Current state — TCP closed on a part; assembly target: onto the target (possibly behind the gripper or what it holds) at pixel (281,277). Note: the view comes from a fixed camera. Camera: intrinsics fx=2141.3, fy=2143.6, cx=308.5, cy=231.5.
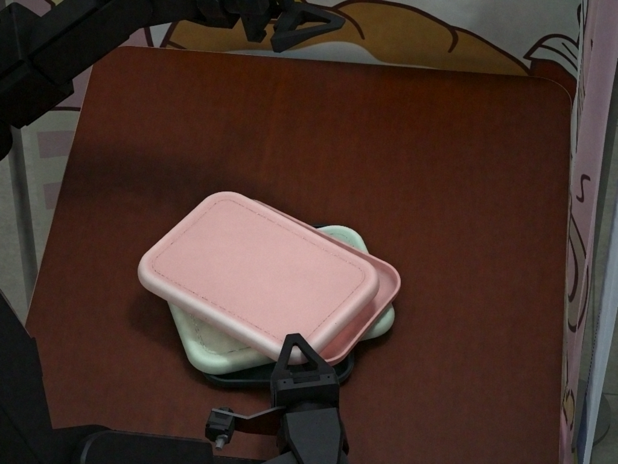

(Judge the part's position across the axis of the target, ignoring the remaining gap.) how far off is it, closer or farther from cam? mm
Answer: closer, 18 mm

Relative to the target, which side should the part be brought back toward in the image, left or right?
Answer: Right

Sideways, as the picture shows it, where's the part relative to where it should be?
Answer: Too far left

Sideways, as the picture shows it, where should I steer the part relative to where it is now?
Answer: Further right

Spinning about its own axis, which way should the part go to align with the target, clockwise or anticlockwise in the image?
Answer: It should go anticlockwise.

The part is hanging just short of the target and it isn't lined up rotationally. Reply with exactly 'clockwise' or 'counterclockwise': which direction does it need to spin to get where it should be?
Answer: counterclockwise
